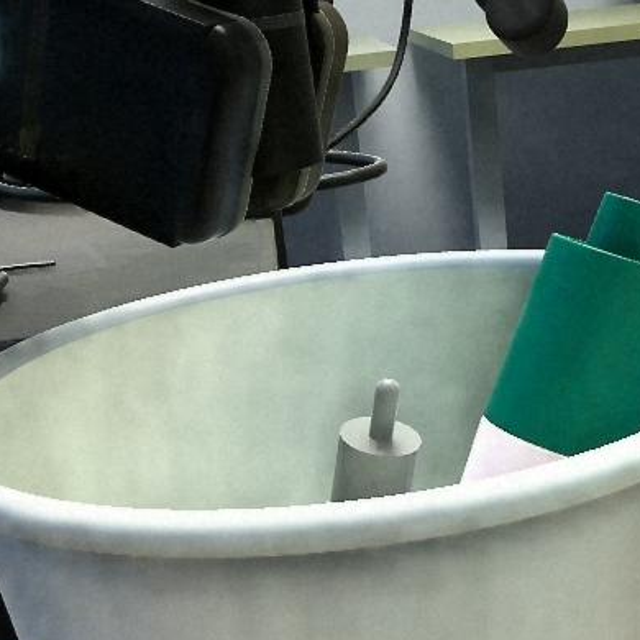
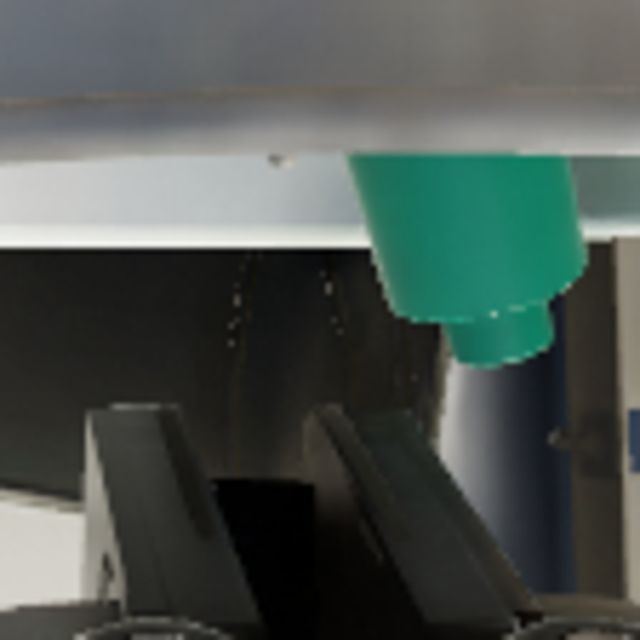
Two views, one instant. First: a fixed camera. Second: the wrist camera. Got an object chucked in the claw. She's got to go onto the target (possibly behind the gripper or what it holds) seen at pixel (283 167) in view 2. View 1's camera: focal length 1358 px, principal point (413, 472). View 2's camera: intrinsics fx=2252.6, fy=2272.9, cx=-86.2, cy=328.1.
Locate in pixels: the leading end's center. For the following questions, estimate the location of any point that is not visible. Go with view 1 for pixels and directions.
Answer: (263, 167)
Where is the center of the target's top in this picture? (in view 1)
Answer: (386, 380)
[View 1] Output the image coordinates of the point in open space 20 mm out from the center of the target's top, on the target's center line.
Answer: (365, 191)
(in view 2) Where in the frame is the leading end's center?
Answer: (240, 481)
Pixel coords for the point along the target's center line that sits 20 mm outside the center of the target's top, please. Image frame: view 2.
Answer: (290, 427)
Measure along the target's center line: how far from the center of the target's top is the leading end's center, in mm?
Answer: 23.7 mm
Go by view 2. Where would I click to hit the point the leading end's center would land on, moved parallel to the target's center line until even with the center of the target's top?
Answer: (232, 158)
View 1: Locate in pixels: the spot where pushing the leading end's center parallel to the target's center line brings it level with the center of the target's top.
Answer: (294, 393)
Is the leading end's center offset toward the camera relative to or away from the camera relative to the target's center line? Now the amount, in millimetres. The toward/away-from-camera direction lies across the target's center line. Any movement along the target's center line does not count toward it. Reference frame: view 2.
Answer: Toward, 9.1 mm
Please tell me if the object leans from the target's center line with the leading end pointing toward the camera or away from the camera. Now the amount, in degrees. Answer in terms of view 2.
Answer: 0°
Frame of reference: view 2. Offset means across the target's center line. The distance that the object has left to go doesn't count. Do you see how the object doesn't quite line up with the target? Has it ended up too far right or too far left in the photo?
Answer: It's ended up too far left.
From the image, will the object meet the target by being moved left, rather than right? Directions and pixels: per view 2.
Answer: No
